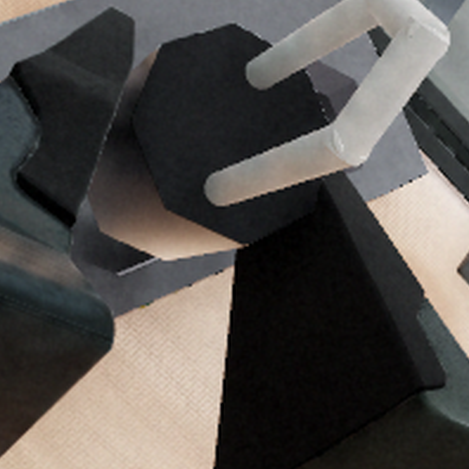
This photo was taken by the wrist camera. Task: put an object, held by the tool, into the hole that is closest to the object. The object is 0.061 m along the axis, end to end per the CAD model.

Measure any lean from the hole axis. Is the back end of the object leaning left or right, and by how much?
Right, 9°

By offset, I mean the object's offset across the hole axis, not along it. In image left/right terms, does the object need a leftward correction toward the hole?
Yes

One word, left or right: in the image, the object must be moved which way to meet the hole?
left

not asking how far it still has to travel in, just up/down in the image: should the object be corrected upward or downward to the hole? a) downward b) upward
a

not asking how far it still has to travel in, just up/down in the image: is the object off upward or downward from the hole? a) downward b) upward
b
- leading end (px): (162, 168)
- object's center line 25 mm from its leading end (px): (236, 131)
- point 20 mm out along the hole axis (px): (136, 187)

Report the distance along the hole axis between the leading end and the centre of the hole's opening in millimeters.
Can't tell exactly when looking along the axis: about 27 to 42 mm. A look from the side would settle it.
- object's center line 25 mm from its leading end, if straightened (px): (206, 134)
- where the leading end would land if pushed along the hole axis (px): (127, 196)
